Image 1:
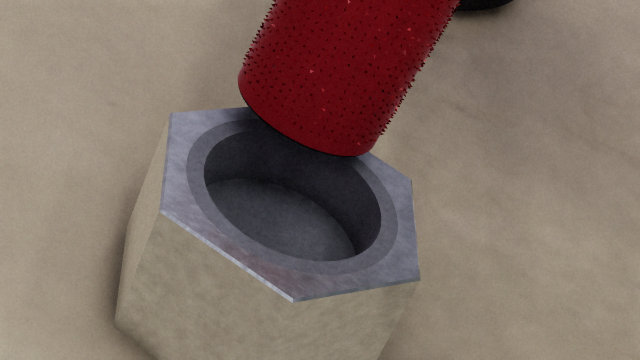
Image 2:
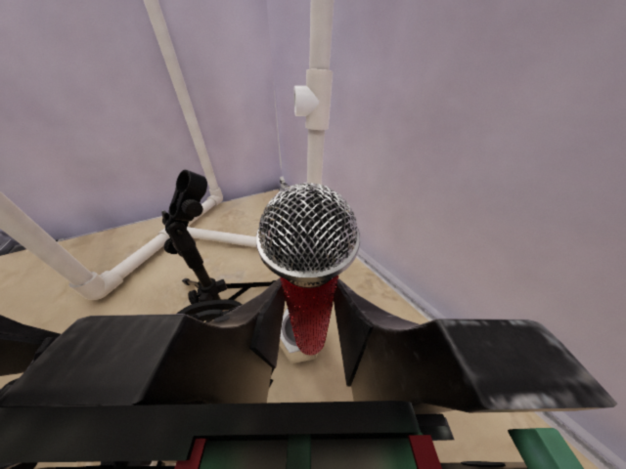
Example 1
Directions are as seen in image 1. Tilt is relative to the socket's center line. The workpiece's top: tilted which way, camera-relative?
Away from the camera.
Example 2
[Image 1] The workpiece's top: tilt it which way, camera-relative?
Toward the camera.
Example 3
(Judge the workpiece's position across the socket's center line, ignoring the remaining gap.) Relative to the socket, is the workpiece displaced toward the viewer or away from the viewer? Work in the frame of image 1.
Away from the viewer
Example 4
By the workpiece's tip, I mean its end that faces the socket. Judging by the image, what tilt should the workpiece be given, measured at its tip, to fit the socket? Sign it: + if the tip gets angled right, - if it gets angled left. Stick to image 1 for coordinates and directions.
4°
